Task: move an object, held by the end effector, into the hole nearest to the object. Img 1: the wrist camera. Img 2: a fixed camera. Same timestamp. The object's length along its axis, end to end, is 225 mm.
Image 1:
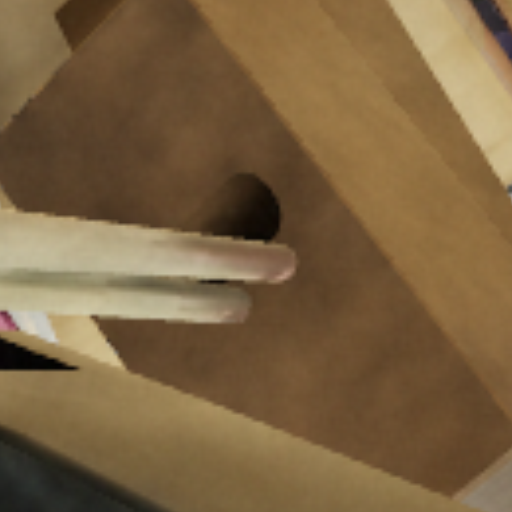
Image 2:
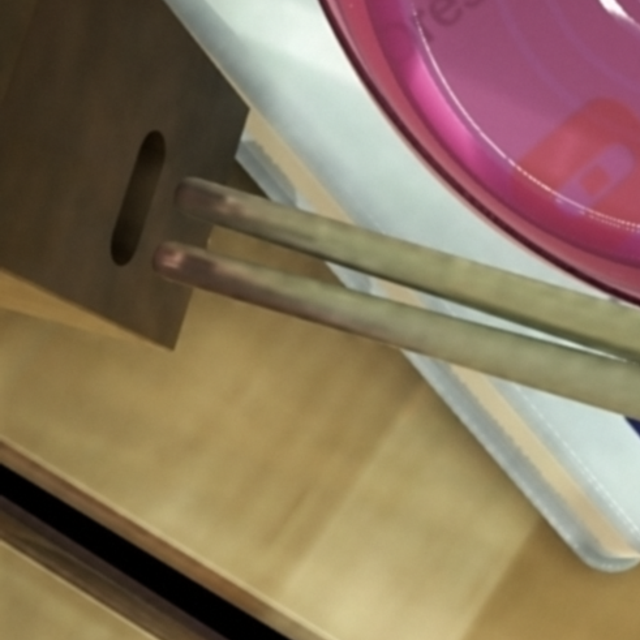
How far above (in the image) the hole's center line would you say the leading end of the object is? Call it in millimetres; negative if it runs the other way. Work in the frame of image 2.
-2

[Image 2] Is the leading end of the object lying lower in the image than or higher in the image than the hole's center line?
Lower

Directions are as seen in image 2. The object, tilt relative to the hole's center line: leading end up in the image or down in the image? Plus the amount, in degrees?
Up, 1.5 degrees

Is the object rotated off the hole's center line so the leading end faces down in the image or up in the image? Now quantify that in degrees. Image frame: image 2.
Up, 1.5 degrees

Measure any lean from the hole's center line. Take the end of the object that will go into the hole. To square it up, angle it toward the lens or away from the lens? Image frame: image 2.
Away from the lens

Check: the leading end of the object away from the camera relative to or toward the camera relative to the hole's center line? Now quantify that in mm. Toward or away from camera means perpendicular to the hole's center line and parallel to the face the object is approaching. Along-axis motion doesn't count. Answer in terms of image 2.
Toward, 10 mm

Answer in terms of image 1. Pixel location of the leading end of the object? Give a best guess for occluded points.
[261, 284]

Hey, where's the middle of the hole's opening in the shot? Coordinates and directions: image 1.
[222, 234]

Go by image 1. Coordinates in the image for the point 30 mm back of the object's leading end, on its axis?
[100, 269]

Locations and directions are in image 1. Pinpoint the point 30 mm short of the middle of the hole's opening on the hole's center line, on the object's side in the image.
[69, 232]

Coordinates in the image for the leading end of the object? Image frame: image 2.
[166, 223]

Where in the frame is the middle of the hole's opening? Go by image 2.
[138, 198]

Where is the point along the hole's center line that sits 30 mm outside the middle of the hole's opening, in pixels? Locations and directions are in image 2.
[409, 271]

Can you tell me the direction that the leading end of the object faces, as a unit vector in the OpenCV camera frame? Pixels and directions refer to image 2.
[-0.96, -0.28, -0.05]

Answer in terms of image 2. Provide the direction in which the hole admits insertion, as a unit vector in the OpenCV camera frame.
[-0.97, -0.26, 0.00]

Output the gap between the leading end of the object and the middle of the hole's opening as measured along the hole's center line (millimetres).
7 mm

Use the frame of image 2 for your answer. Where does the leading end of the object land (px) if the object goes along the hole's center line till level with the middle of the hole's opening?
[100, 206]

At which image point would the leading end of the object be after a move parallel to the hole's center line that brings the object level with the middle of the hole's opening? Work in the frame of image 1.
[293, 284]

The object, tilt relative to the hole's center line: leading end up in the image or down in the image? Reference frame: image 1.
Down

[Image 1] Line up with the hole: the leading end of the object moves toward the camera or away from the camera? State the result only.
Away

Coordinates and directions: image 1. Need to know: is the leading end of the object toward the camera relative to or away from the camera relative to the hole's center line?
Toward
